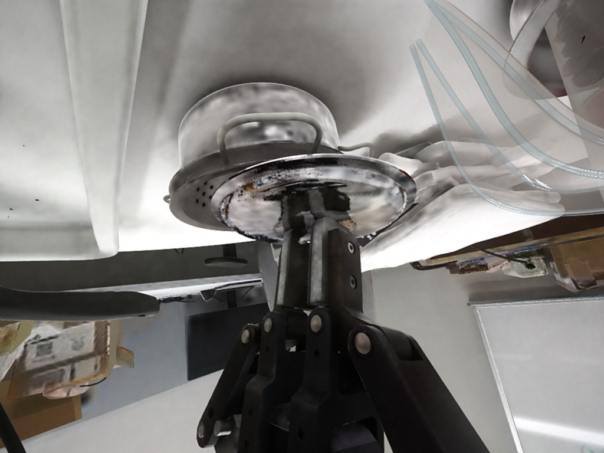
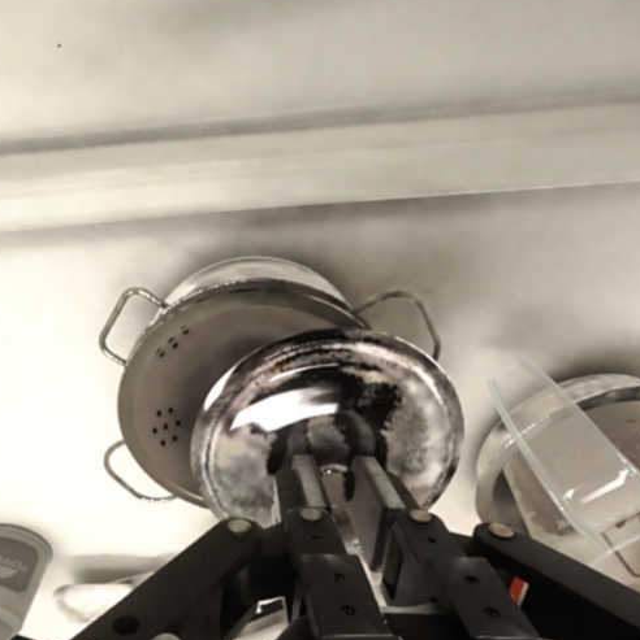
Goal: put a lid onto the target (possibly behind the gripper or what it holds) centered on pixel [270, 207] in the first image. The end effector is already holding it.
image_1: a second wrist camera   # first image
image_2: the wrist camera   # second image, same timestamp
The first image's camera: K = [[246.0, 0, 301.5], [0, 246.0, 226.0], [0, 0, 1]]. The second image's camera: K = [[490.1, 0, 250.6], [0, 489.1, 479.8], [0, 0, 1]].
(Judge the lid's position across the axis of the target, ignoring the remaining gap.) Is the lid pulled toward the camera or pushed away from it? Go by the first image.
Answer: pulled
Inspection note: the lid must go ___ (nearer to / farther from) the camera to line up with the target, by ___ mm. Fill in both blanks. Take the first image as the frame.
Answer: Farther from, 12.8 mm
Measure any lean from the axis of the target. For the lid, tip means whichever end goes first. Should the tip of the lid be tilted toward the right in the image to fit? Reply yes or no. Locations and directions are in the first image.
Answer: no
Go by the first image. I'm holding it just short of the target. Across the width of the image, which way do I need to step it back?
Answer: To the left.
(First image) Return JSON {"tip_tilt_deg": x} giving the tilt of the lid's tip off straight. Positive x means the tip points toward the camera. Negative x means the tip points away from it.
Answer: {"tip_tilt_deg": -5}
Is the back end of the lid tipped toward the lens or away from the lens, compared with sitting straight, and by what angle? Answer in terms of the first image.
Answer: Toward the lens, 5°
